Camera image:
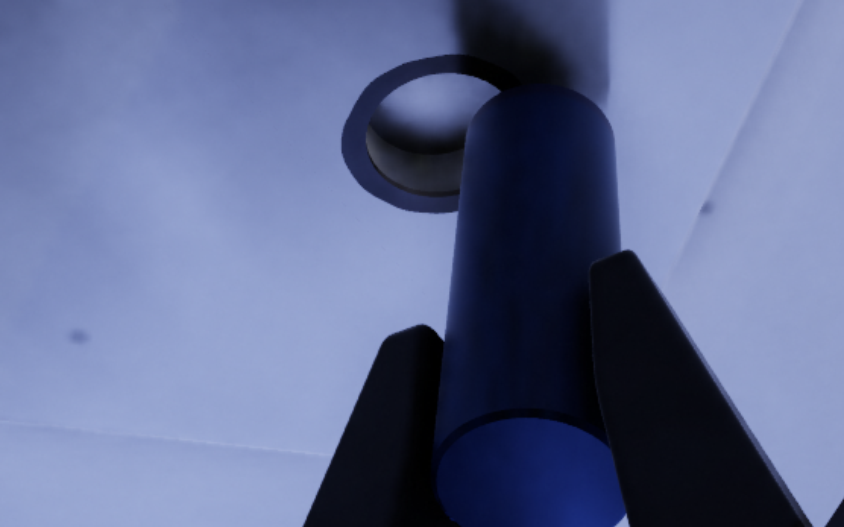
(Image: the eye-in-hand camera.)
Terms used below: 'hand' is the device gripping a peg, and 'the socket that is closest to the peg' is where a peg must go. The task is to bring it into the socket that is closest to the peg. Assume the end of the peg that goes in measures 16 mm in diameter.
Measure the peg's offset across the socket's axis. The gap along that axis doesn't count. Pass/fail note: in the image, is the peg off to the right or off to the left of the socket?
Off to the right
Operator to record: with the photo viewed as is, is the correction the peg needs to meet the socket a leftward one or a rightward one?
Leftward
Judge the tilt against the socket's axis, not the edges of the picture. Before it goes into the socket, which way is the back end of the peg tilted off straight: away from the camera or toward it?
The back end is tilted 6° toward the camera.
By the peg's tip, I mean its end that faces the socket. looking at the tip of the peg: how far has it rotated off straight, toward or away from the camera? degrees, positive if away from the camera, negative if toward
+6°
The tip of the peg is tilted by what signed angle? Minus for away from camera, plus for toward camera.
-6°
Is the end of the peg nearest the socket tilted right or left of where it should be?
right
